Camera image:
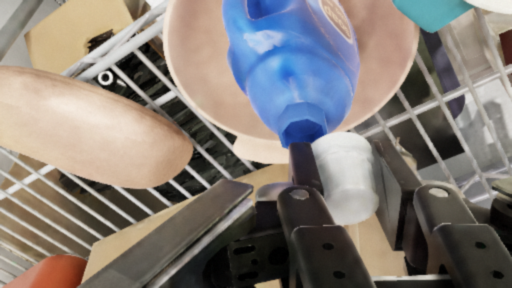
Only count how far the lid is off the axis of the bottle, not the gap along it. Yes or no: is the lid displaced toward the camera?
Yes
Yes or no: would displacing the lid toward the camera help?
No
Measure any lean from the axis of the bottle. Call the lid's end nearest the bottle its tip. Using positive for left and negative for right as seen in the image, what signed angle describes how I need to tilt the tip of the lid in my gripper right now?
-3.4°
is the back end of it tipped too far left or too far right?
right
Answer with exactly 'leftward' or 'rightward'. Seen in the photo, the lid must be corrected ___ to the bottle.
leftward
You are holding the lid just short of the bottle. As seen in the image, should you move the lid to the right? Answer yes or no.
No
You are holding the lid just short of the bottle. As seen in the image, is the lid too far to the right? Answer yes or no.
Yes
